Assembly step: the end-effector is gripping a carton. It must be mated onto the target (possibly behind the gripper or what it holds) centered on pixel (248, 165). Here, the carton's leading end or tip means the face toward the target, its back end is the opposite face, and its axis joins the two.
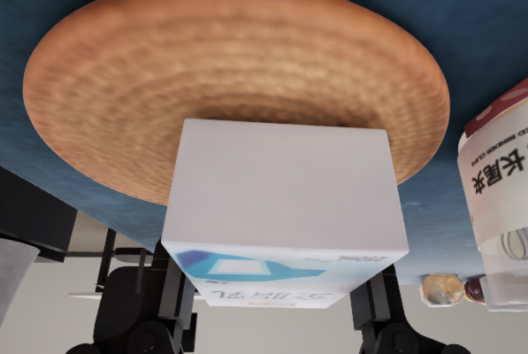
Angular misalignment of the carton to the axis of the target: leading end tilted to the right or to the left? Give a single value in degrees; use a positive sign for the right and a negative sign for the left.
+1

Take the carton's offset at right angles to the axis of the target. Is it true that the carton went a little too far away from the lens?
Yes

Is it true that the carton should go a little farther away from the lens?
No

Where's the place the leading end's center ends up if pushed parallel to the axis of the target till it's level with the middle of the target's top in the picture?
[276, 179]

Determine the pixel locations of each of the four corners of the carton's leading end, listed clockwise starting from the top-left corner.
[184, 116], [387, 128], [322, 238], [215, 235]

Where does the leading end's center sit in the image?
[276, 197]

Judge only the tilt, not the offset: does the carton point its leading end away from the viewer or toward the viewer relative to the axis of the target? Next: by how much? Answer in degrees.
Away, 7°

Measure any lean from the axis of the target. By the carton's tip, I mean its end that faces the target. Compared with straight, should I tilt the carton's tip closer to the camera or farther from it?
Closer to the camera.

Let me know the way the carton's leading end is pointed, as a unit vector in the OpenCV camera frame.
[0.00, -0.87, 0.50]

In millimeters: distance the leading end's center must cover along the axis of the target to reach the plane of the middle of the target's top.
9 mm

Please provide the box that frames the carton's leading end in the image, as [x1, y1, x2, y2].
[184, 116, 387, 238]

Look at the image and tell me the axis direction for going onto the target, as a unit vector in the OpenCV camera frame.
[-0.01, -0.92, 0.39]
